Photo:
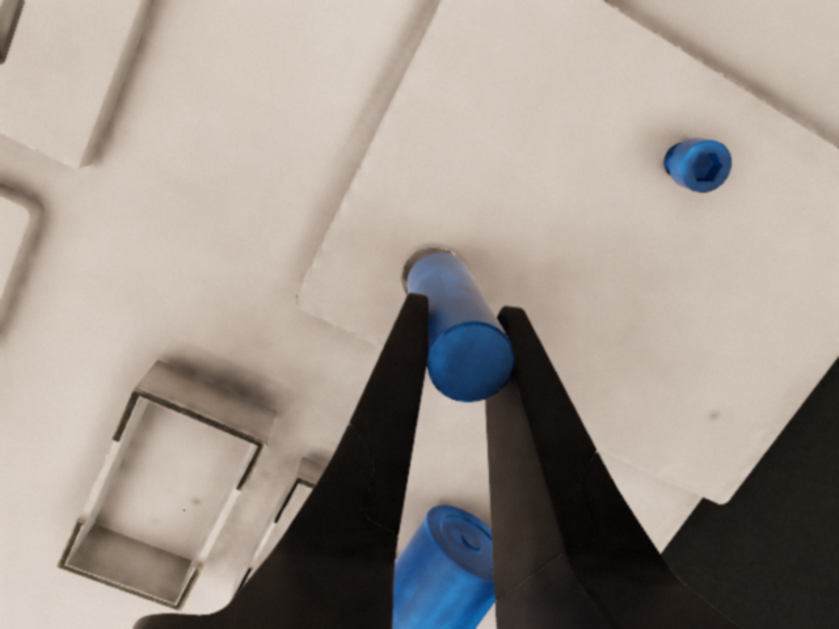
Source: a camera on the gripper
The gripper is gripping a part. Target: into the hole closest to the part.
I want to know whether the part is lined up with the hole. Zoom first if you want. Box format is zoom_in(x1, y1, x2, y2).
zoom_in(320, 170, 550, 400)
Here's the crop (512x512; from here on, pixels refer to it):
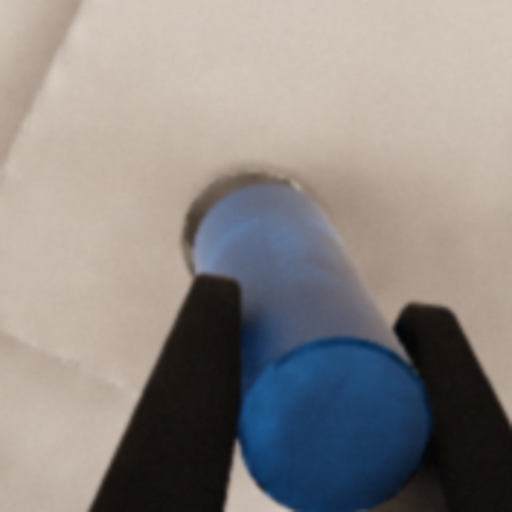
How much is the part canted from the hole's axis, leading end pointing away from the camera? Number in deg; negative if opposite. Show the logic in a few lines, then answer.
If it were straight, the part would be seen about 17° from end-on
It's seen about 19° from end-on
Its back end leans 19 - 17 = 2° away from the camera, so its leading end points toward the camera
Answer: -2
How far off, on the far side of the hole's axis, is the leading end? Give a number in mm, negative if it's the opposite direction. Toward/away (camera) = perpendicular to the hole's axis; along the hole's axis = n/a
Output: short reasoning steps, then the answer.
Leading end at (264,251), hole at (252,240)
Gap along the axis ≈ 19.2 mm
Pushed straight in, it lands at (251,207)
Its miss has a component of 31.7 px toward the camera
Scale that way ≈ 7.83 px/mm
Offset = 31.7 / 7.83 = 4.0 mm
Answer: -4.0
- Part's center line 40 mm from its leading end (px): (320,389)
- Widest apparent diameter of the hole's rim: 139 px
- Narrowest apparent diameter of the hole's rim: 133 px
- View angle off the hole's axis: 16°
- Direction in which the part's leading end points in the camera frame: [-0.09, -0.34, 0.94]
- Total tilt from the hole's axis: 2°
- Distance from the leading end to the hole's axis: 4.2 mm
